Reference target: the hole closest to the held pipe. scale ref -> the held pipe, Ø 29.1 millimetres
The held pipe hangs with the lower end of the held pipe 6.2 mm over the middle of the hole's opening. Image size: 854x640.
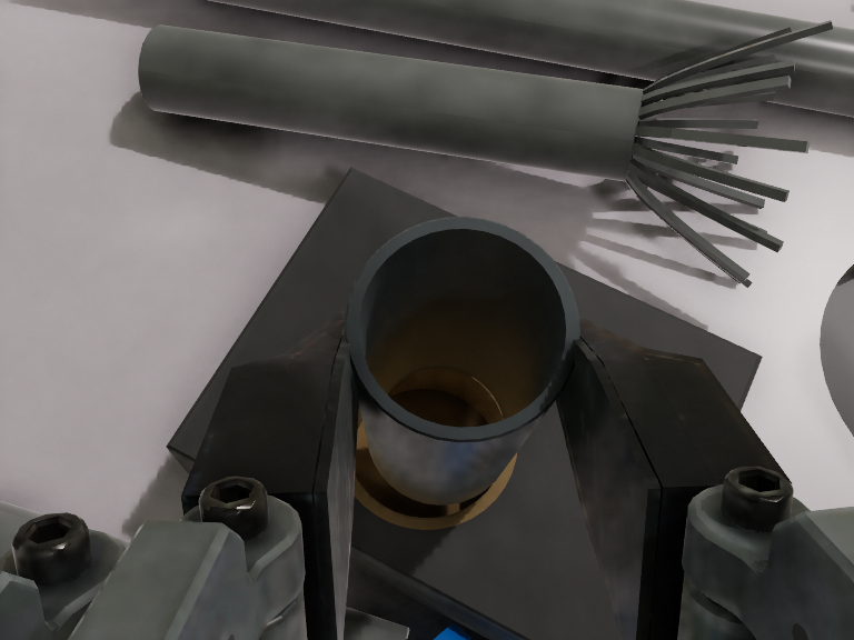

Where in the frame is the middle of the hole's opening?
(426, 437)
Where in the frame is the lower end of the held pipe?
(440, 430)
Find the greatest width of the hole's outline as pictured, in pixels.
160 px
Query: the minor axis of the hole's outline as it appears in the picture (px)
153 px
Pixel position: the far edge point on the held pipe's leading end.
(447, 359)
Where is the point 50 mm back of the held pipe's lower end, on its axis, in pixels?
(453, 369)
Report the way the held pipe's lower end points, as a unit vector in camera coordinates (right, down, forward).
[-0.02, 0.29, 0.96]
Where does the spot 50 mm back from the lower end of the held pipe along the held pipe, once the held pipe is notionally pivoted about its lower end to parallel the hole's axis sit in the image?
(452, 330)
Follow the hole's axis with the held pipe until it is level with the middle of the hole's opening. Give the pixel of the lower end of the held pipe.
(439, 439)
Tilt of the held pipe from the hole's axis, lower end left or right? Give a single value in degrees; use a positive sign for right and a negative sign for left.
-1
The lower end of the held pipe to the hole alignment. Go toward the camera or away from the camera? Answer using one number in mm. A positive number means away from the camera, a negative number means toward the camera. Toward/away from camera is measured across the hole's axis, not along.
0.1
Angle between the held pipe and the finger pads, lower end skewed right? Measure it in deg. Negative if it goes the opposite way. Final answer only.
-1
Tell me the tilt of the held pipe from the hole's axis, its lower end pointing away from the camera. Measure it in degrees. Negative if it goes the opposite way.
7
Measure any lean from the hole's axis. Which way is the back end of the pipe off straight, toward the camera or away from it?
Toward the camera, by 7°.
